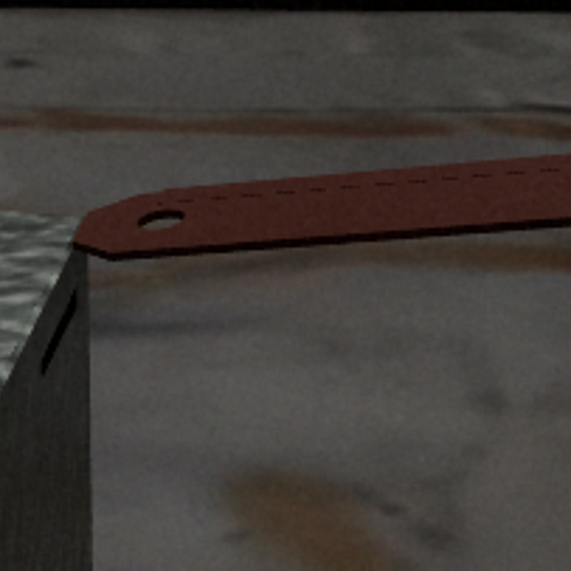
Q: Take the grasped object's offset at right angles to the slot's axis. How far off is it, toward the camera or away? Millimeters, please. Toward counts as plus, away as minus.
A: -3 mm
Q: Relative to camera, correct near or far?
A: Near
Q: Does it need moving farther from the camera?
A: No.
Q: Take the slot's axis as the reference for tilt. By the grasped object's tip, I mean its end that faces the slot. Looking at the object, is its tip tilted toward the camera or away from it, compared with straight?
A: away
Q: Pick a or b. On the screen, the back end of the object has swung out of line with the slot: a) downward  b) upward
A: b
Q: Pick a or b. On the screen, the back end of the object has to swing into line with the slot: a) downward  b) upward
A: a
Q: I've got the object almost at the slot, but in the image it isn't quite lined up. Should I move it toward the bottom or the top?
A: bottom
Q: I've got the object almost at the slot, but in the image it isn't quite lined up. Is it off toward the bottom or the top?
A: top
